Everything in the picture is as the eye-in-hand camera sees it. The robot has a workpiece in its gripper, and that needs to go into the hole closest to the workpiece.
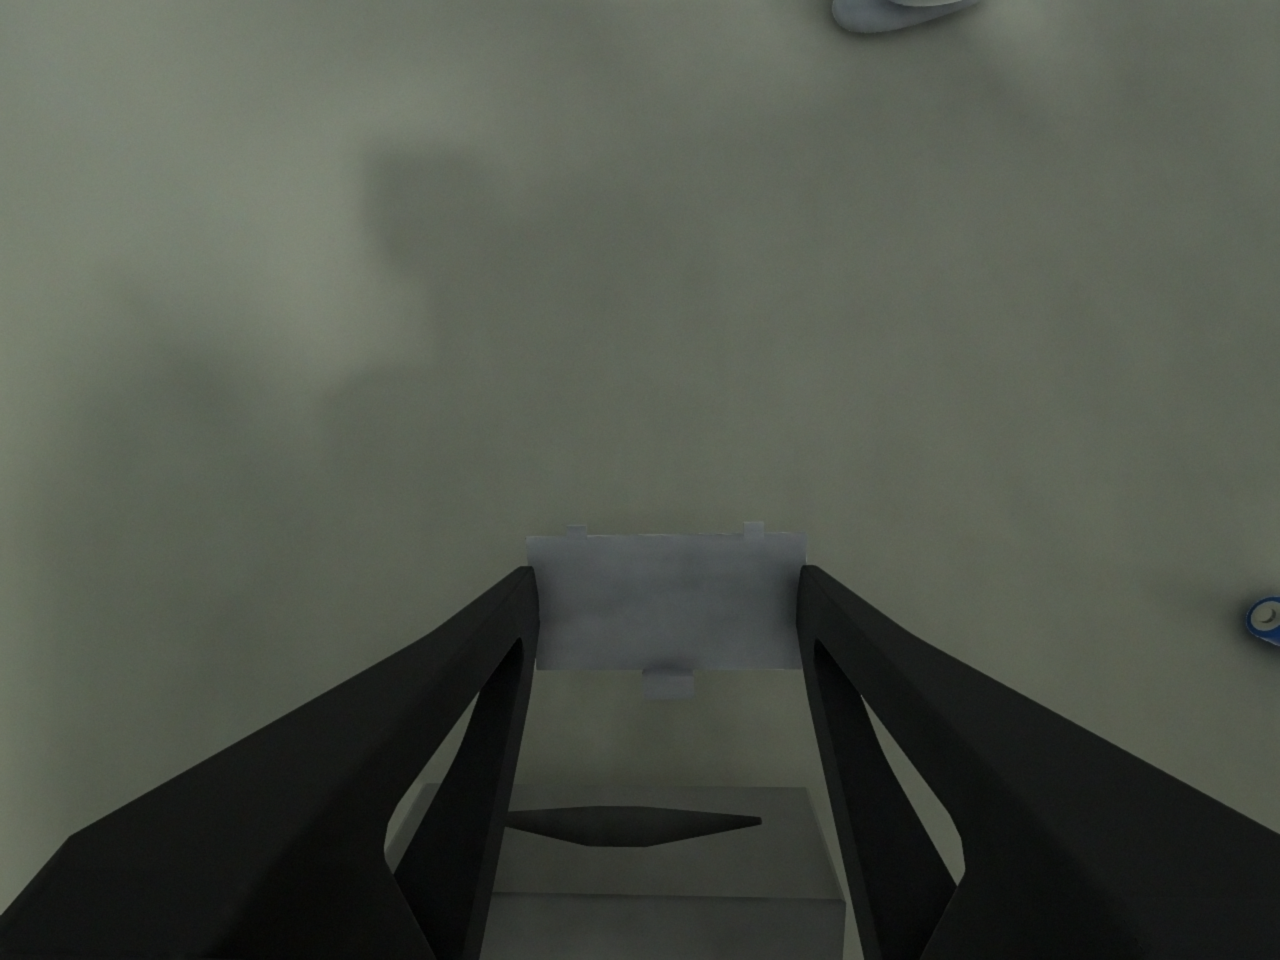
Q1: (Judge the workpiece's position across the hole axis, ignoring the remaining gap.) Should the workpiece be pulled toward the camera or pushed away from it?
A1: pulled
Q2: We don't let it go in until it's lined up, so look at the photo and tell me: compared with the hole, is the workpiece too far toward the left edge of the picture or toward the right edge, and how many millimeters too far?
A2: Toward the right edge, 11.9 mm
